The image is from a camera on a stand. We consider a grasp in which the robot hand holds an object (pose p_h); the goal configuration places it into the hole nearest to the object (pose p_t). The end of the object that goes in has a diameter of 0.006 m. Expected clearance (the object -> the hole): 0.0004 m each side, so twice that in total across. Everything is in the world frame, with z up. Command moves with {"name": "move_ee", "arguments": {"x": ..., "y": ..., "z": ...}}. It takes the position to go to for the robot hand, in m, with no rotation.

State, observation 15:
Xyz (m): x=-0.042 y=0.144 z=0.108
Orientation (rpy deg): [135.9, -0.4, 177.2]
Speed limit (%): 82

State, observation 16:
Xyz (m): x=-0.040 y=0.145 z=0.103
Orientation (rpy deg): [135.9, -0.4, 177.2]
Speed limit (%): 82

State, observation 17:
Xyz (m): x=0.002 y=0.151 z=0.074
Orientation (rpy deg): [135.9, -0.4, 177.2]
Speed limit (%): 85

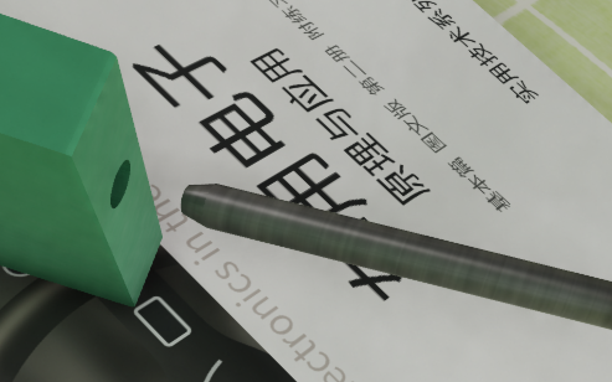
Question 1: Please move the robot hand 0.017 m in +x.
{"name": "move_ee", "arguments": {"x": 0.019, "y": 0.151, "z": 0.074}}
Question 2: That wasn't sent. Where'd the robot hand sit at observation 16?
x=-0.040 y=0.145 z=0.103
